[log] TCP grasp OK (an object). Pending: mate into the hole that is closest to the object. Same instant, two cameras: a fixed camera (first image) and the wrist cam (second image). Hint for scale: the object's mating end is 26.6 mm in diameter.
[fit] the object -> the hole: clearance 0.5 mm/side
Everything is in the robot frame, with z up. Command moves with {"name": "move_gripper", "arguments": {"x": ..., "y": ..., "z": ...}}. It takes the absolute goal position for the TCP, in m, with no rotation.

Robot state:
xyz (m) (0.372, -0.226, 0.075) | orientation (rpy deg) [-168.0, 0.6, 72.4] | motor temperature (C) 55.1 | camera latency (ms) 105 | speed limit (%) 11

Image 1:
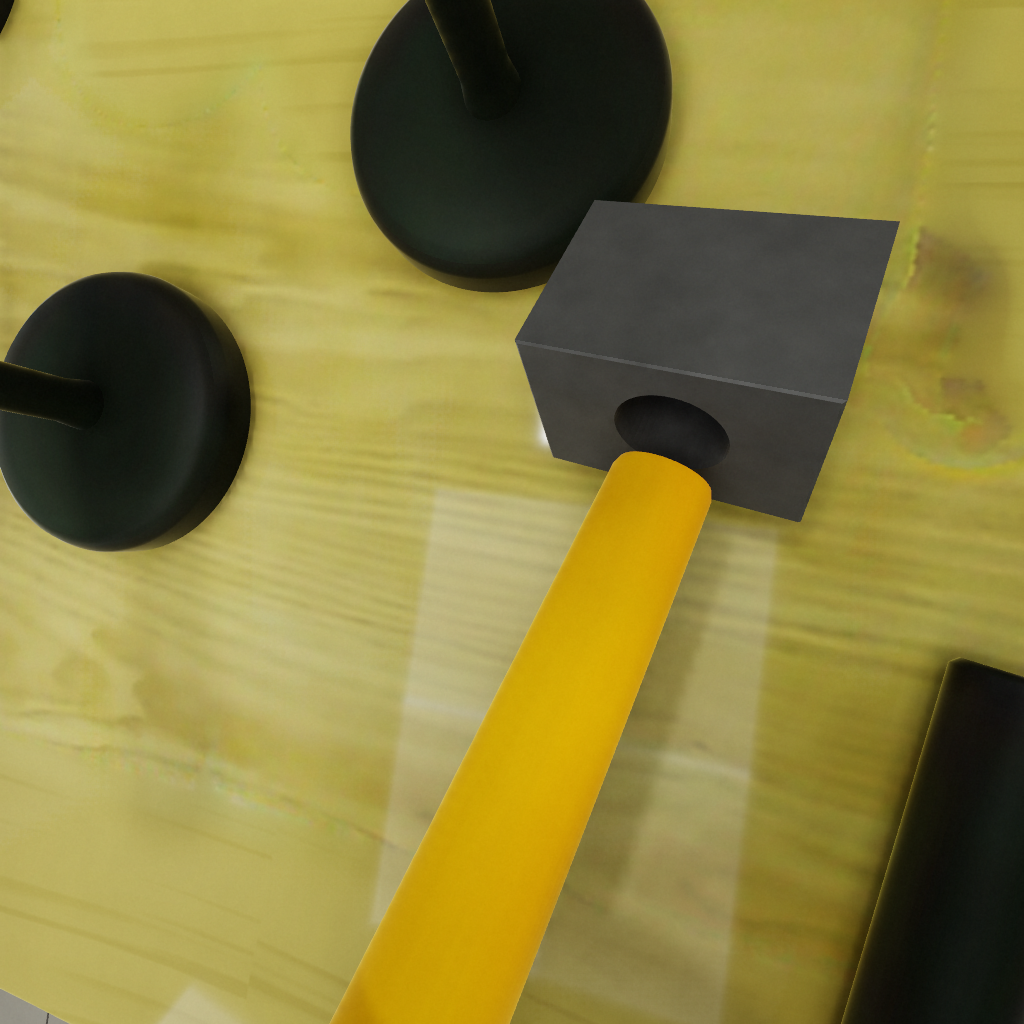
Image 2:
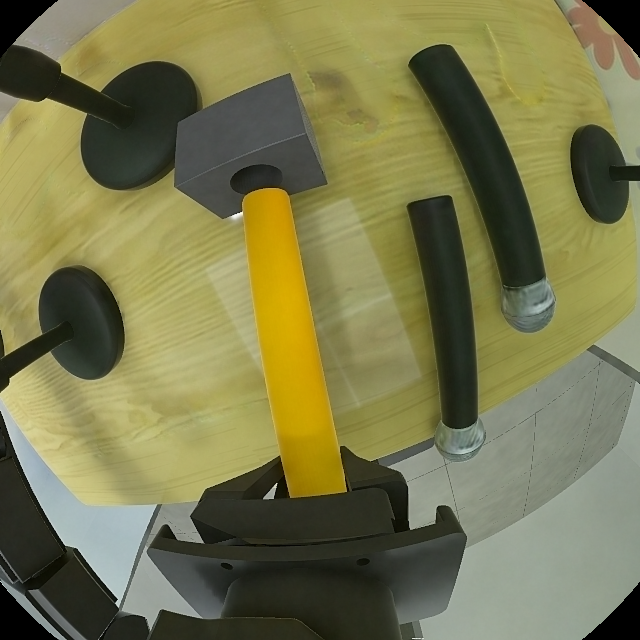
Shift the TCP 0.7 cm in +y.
{"name": "move_gripper", "arguments": {"x": 0.372, "y": -0.219, "z": 0.075}}
